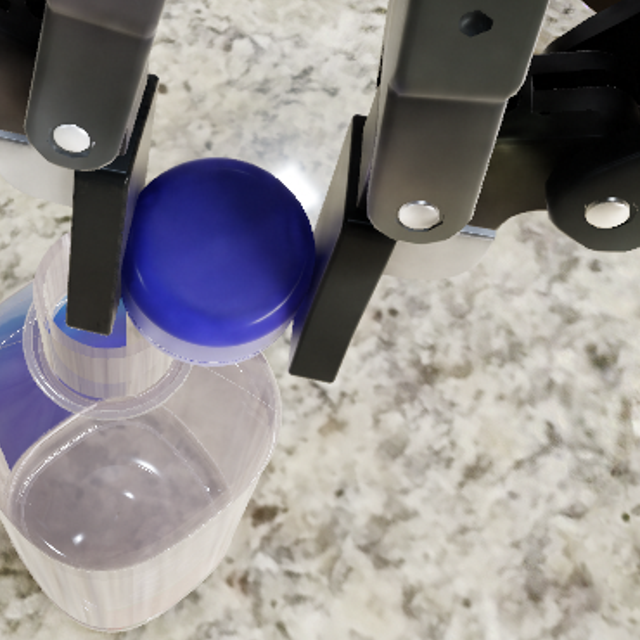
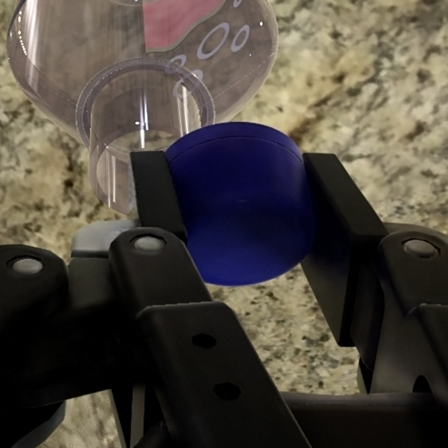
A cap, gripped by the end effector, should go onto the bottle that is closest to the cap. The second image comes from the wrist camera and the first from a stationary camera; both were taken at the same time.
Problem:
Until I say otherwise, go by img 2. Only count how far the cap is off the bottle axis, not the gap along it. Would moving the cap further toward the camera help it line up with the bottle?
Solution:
No

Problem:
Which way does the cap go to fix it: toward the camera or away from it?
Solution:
Away from the camera, 1.0 mm.

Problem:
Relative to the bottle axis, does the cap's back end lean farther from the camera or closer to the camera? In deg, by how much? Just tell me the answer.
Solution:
13° farther

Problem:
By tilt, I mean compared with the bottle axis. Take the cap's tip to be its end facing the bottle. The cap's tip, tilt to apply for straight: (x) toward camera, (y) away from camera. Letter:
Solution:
y
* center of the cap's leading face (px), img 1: [210, 275]
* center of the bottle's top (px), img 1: [108, 288]
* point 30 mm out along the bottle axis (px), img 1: [104, 198]
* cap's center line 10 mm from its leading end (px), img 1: [214, 261]
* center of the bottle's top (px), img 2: [147, 172]
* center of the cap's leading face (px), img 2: [228, 171]
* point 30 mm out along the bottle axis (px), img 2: [152, 270]
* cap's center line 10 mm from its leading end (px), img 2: [234, 209]
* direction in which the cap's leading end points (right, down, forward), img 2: [0.00, -0.72, 0.69]
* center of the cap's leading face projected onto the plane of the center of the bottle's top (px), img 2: [226, 159]
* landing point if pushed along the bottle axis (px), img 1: [208, 286]
